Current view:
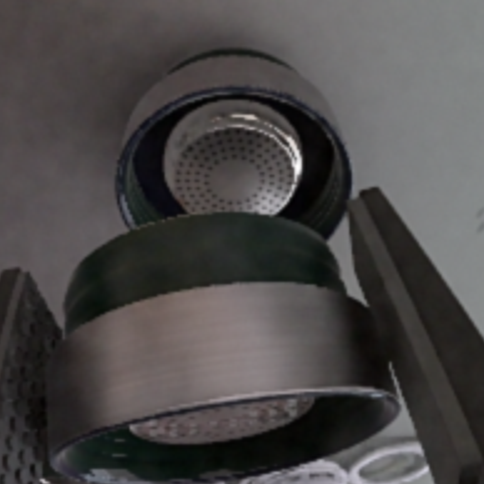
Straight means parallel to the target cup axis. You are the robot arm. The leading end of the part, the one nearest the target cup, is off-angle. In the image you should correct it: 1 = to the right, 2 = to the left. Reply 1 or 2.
1
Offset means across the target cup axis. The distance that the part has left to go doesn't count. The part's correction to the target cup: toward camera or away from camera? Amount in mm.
Away from camera, 5.2 mm.
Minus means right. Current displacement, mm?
9.0 mm
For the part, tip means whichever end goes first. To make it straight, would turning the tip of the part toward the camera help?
No
